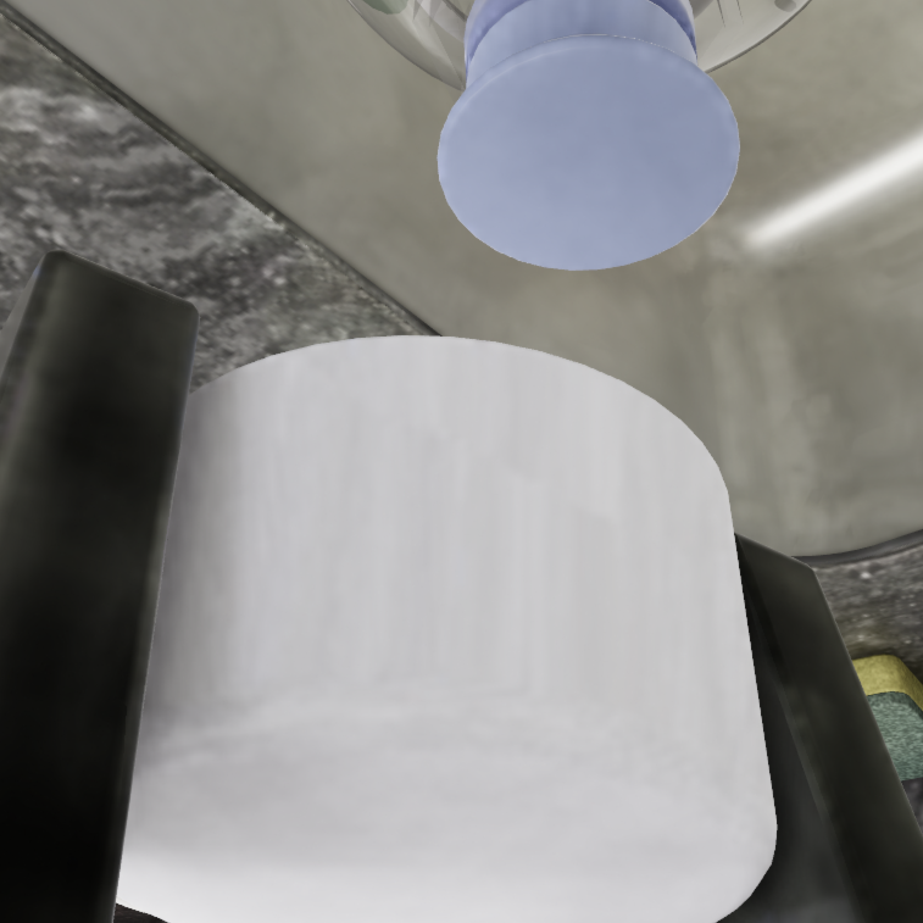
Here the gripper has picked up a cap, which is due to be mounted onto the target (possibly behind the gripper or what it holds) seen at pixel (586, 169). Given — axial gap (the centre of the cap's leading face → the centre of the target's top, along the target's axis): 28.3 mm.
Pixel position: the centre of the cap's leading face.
(425, 530)
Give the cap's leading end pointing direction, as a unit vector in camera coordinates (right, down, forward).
[0.04, -0.73, 0.69]
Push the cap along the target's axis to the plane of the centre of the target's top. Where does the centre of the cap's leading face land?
(444, 180)
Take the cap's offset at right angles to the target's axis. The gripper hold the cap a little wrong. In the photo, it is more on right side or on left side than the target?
Left side
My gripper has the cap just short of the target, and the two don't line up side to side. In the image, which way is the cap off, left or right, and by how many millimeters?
Left, 9.9 mm
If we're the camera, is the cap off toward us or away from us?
away from us
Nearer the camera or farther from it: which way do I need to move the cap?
Nearer the camera.
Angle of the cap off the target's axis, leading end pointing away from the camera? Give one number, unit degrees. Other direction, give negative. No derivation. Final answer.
1
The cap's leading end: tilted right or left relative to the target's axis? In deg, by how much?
1° left
